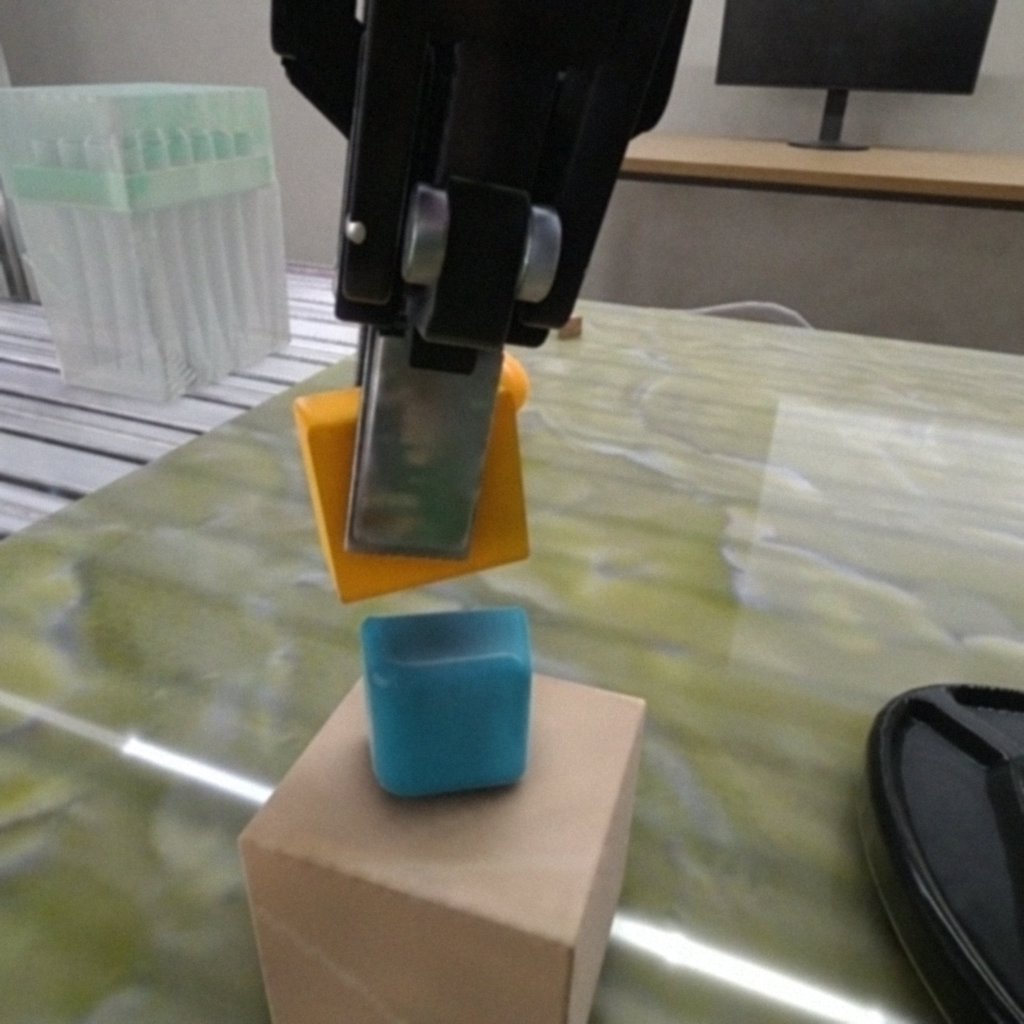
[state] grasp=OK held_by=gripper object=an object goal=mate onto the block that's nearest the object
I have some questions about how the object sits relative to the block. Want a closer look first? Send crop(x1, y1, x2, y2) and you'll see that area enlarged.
crop(240, 370, 570, 700)
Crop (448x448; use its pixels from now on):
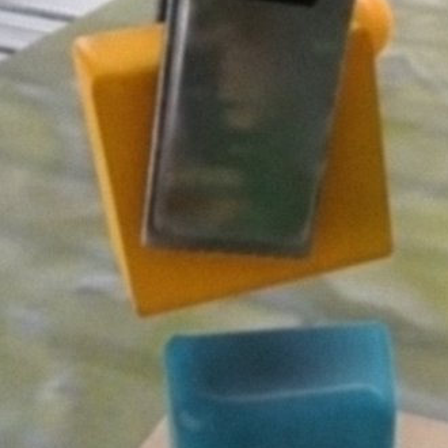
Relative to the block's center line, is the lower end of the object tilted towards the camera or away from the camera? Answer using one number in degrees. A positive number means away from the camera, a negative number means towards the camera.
-6
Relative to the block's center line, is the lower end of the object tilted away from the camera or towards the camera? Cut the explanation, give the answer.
Towards
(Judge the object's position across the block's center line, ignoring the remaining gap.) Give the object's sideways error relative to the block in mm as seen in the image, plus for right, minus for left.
-3.8 mm
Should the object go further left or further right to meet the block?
right
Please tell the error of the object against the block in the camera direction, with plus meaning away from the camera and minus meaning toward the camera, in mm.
+7.6 mm
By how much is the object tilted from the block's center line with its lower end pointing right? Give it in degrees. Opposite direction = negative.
7
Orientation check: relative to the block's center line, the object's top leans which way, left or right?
Left
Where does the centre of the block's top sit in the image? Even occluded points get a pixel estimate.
(283,362)
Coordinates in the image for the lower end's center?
(252,261)
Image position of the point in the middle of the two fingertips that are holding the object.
(215,210)
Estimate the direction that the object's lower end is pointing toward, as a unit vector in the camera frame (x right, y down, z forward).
[0.10, 0.91, 0.40]
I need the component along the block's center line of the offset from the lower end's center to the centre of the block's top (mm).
10.9
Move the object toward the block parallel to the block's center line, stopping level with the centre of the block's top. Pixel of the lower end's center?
(254,329)
